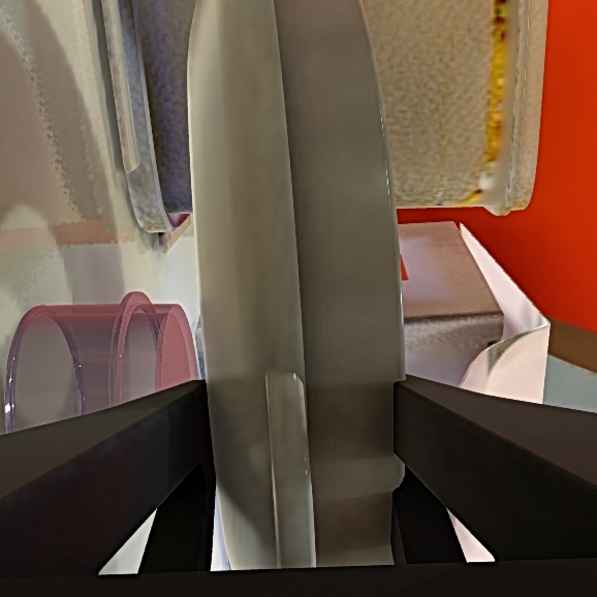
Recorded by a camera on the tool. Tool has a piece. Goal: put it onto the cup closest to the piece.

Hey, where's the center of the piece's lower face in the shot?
(212, 308)
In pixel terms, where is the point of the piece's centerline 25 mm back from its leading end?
(334, 300)
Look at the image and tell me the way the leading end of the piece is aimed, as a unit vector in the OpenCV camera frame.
[-1.00, 0.07, -0.05]
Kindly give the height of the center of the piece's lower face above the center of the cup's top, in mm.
8 mm
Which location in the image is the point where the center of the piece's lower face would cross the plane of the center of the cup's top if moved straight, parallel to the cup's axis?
(174, 310)
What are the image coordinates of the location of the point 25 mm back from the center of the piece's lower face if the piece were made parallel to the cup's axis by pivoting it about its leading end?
(335, 301)
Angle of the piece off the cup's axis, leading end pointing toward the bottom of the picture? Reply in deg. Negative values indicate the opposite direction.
1
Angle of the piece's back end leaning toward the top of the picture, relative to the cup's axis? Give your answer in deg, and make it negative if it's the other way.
1
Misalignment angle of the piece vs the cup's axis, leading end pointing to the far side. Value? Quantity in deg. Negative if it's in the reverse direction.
-7
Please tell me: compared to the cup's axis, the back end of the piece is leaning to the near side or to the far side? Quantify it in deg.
Far side, 7 deg
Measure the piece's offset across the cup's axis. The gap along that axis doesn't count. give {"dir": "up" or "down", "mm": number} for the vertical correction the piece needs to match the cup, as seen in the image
{"dir": "down", "mm": 18}
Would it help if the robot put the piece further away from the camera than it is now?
Yes
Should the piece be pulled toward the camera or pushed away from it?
pushed
